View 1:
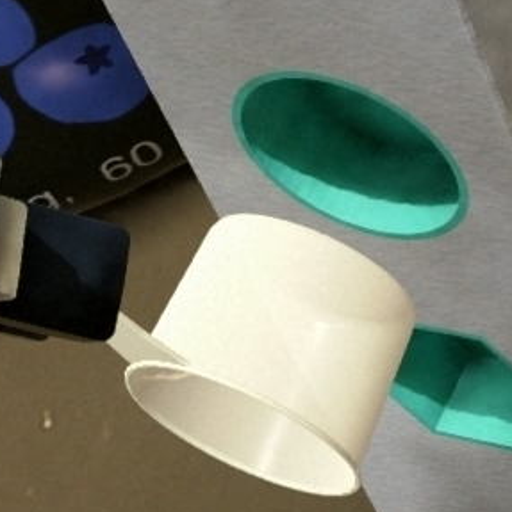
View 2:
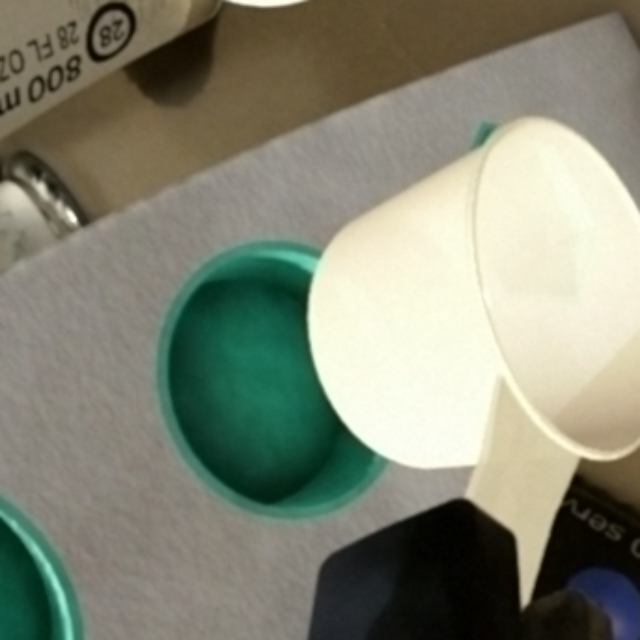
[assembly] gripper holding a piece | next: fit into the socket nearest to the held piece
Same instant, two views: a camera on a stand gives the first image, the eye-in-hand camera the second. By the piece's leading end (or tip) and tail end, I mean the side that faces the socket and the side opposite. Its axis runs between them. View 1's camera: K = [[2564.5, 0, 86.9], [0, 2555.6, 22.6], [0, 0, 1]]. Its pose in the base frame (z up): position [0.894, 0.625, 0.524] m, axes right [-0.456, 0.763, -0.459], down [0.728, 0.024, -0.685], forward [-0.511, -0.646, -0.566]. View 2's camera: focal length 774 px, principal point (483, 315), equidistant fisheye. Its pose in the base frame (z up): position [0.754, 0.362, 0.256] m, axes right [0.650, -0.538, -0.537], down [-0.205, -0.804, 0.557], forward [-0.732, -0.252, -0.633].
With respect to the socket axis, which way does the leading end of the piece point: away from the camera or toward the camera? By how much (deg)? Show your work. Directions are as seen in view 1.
Leading end at (315, 269)
30 mm back along its center line: (253, 401)
If it were straight, that would be at (251, 390)
The difference has a component of 9.7 px away from the camera
At about 2.23 px/mm, that's 9.7 / 2.23 = 4.3 mm
Its tail end leans asin(4.3 / 30) = 8° that way, so its leading end points toward the camera
=> Toward, 8 degrees

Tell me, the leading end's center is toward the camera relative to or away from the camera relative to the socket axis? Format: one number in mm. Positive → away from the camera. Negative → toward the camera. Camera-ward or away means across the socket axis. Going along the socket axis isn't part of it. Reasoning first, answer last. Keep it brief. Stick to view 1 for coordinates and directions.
View 1: leading end at (315, 269), socket at (348, 157)
View 2: leading end at (408, 338), socket at (291, 376)
Let g be the gap along the axis, d the offset away from view 1's camera, and s the offset to the right in view 1
s ≈ 4.6 mm
In view 1 it looks 22.7 mm out along the axis: 0.86 g + 0.52 d = 22.7
In view 2 it looks 20.8 mm out along the axis: 0.47 g + 0.83 d + 0.29 s = 20.8
Solving: g = 18.6 mm, d = 12.9 mm
=> 12.9

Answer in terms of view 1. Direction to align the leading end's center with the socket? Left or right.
Left
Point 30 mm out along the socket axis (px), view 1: (285, 275)
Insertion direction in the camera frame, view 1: [0.46, -0.73, 0.51]
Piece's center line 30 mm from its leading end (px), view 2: (550, 294)
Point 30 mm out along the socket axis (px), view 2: (382, 348)
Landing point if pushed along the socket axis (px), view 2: (351, 356)
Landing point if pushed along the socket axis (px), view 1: (353, 197)
